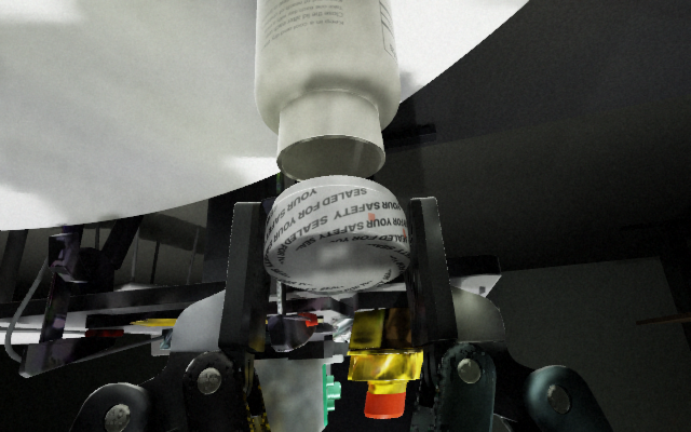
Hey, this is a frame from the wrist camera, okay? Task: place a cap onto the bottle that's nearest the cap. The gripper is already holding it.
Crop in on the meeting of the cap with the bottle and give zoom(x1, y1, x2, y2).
zoom(250, 100, 450, 300)
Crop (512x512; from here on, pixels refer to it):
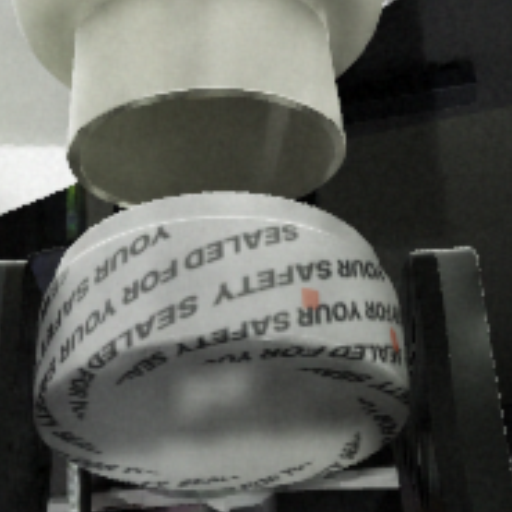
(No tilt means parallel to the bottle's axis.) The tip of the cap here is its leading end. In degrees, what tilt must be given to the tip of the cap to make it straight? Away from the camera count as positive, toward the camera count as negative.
-11°
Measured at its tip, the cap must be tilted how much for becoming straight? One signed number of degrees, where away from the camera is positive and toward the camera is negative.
-11°
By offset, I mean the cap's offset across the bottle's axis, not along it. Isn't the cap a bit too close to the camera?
No
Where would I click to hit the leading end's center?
[219, 288]
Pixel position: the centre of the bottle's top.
[207, 163]
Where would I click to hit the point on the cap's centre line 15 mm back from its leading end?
[223, 407]
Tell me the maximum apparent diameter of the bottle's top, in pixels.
280 px
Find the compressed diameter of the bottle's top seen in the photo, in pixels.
131 px
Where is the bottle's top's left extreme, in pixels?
[66, 168]
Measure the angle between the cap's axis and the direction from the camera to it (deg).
58°
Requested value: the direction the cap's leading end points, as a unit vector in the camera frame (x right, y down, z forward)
[-0.04, -0.86, 0.52]
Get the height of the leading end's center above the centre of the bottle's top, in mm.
15 mm
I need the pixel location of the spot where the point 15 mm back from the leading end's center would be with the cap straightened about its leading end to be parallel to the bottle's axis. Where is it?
[224, 416]
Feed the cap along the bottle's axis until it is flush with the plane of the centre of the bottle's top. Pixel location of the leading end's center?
[214, 170]
